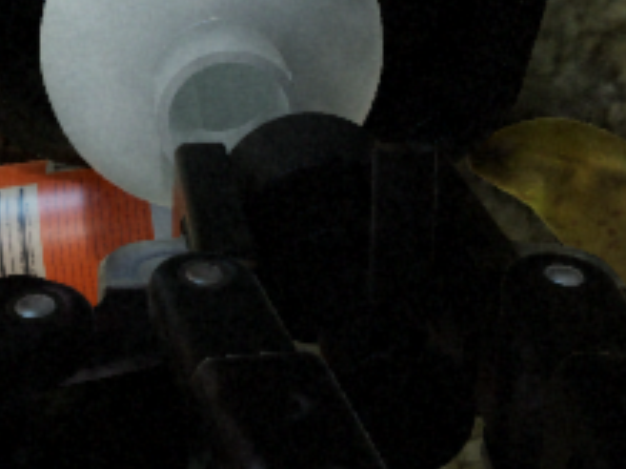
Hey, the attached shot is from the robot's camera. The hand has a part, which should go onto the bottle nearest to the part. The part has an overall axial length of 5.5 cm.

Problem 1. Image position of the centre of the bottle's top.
[229, 120]

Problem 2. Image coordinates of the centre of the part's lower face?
[305, 197]

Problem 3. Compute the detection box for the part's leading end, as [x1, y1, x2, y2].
[212, 110, 397, 280]

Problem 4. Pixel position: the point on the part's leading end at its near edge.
[278, 114]

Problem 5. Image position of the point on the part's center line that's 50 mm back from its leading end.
[388, 393]

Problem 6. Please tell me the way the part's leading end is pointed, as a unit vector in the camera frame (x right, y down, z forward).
[-0.02, -0.30, 0.95]

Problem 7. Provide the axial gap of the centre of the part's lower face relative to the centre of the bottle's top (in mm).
19.1 mm

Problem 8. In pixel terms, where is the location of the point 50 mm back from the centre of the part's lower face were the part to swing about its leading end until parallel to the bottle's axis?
[383, 399]

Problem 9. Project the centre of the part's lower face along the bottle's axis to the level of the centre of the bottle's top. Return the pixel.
[286, 147]

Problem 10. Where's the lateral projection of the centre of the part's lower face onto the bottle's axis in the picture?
[242, 168]

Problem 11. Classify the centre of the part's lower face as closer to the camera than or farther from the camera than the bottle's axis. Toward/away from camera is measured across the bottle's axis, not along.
Farther

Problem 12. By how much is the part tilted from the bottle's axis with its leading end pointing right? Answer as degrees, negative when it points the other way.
-1

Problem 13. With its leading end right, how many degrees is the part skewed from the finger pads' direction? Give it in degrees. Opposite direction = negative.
0

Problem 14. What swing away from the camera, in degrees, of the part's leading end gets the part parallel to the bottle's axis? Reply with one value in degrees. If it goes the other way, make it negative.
-1

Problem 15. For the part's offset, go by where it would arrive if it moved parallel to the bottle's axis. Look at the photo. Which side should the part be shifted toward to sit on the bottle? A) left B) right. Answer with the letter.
A

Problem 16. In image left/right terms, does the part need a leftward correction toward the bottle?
Yes
